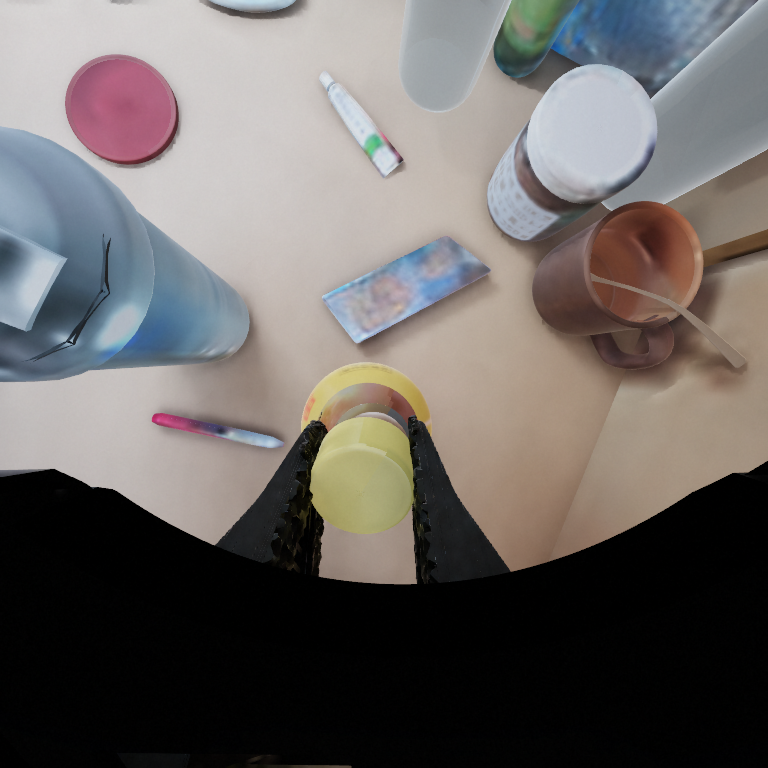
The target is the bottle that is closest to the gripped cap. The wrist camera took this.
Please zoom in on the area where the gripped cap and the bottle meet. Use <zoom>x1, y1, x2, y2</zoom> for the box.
<zoom>260, 370, 450, 560</zoom>
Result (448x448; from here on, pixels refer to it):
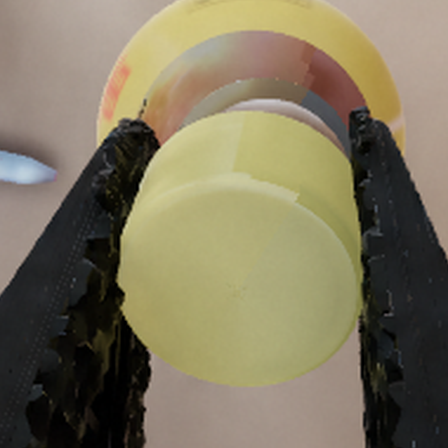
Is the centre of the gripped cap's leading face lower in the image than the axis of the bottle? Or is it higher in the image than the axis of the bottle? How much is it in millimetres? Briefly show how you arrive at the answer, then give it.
Leading end at (252,212), bottle at (268,193)
Gap along the axis ≈ 16.7 mm
Pushed straight on, it lands at (247,186)
Its miss has a component of 6.5 px up in the image
Scale that way ≈ 6.48 px/mm
Offset = 6.5 / 6.48 = 1.0 mm
Answer: Higher, 1.0 mm
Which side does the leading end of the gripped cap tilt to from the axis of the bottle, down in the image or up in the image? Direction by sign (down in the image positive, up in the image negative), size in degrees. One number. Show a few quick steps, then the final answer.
Leading end at (252,212)
10 mm back along its center line: (243,256)
If it were straight, that would be at (256,231)
The difference has a component of 26.3 px down in the image
At about 8.08 px/mm, that's 26.3 / 8.08 = 3.3 mm
Its rear end leans asin(3.3 / 10) = 19° that way, so its leading end points up in the image
Answer: -19
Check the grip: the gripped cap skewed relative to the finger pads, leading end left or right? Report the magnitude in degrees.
Right, 2°
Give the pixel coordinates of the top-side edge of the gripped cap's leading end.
(248,109)
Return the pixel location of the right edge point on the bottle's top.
(349,191)
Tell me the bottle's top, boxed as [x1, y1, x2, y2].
[187, 111, 349, 273]
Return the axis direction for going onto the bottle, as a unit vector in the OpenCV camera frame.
[-0.09, -0.03, 1.00]
